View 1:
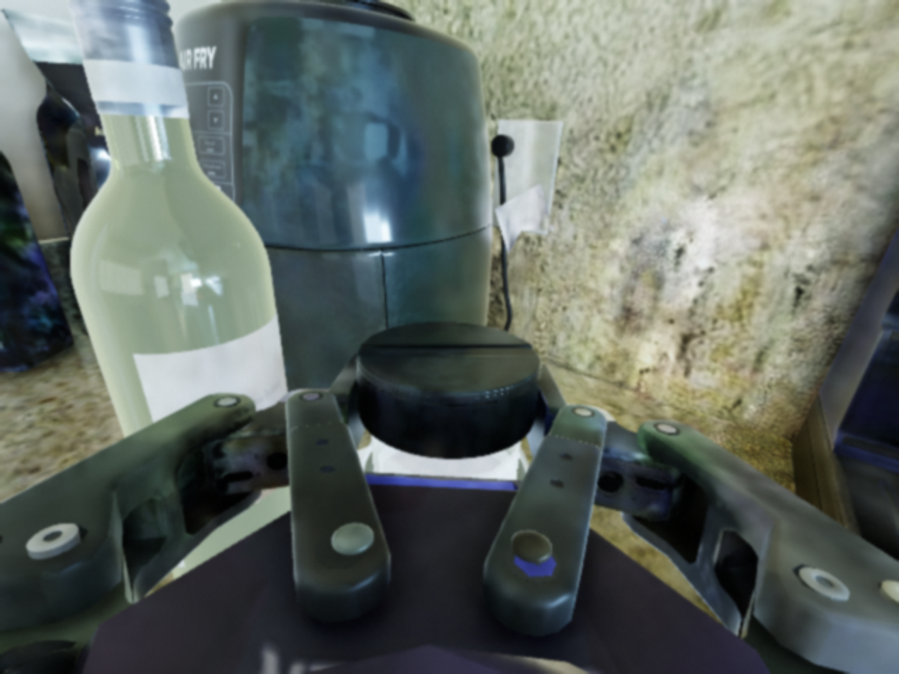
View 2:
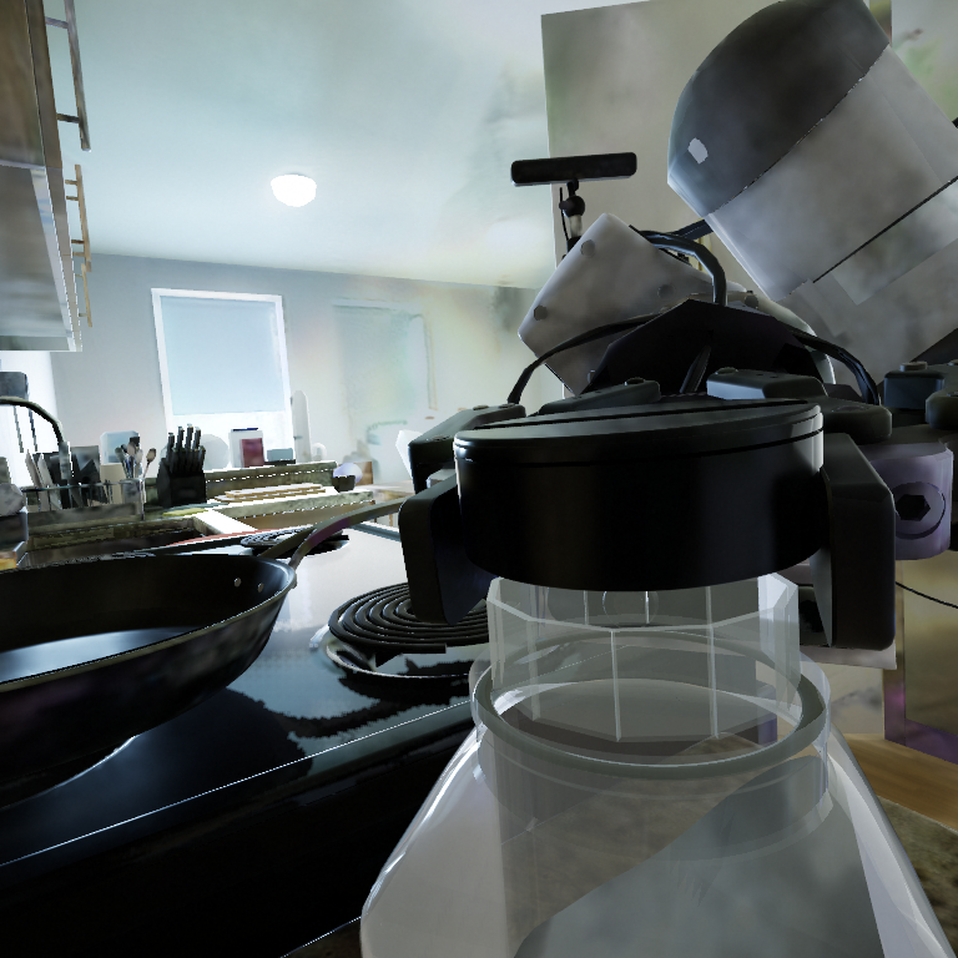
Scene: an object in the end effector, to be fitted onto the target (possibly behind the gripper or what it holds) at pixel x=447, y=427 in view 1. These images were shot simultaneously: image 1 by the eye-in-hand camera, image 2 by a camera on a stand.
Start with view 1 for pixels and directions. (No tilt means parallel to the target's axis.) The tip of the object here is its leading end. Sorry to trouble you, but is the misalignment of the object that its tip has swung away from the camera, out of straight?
No
